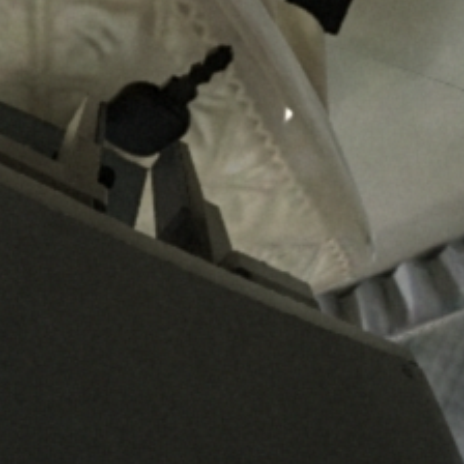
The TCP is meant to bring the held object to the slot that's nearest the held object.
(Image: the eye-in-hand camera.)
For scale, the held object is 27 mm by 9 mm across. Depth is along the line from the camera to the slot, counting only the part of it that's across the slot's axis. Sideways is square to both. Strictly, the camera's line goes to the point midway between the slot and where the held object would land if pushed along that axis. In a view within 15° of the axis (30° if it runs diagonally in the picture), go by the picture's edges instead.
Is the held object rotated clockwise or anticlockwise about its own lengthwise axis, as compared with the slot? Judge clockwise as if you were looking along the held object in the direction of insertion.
clockwise

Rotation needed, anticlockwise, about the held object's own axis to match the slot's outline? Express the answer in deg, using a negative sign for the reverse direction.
7

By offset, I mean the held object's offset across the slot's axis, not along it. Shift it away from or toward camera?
Toward

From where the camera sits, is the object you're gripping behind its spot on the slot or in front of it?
Behind

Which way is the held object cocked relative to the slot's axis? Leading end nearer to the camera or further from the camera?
nearer

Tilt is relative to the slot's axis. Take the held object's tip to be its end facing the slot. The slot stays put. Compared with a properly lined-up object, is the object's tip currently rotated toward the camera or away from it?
The tip is rotated 4° toward the camera.

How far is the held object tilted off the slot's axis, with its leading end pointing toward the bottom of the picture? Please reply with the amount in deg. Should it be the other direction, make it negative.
4

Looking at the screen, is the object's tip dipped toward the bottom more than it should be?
Yes

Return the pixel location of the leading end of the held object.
[117, 140]

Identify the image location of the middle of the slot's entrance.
[84, 168]

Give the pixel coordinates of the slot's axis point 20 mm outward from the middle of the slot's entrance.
[106, 156]

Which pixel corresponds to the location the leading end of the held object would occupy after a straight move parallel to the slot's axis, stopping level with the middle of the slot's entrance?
[95, 154]

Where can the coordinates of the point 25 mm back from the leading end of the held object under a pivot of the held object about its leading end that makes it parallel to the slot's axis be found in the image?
[151, 119]
